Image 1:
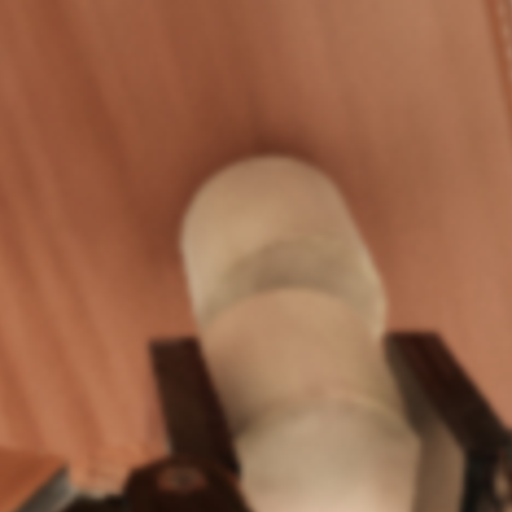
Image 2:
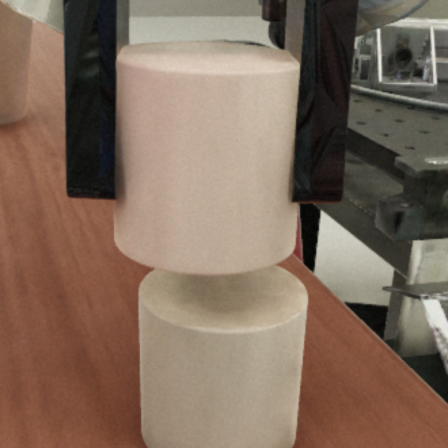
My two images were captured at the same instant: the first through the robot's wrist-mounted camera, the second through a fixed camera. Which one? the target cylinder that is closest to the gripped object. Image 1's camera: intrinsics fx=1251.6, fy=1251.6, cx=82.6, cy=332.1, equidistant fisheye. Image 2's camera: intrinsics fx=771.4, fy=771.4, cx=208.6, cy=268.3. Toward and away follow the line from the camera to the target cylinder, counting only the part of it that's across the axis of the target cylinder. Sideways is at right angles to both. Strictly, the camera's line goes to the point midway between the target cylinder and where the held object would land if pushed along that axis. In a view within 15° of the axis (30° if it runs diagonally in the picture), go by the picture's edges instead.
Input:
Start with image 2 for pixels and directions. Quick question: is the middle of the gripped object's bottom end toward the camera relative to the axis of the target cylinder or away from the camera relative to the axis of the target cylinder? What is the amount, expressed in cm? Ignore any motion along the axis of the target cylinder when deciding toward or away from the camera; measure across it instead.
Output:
0.31 cm toward

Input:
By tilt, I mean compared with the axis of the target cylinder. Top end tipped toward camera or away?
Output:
away

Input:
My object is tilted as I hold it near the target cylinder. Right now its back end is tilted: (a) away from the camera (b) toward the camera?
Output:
a

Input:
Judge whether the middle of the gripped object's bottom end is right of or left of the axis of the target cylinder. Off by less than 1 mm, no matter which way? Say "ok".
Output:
left

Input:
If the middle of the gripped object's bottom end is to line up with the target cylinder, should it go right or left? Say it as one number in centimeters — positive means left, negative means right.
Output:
-0.33
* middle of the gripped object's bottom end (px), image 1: (282, 376)
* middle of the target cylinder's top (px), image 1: (294, 322)
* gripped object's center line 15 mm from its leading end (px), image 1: (301, 434)
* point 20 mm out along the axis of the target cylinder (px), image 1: (320, 396)
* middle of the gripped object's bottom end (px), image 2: (205, 240)
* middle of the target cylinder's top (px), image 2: (223, 288)
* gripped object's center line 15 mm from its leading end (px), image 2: (208, 149)
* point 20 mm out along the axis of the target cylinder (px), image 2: (228, 176)
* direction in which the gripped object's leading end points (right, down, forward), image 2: [-0.03, 0.92, 0.40]
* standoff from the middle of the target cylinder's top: 1.00 cm
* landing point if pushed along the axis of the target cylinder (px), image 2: (203, 295)
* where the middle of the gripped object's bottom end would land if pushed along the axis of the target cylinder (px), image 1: (271, 340)
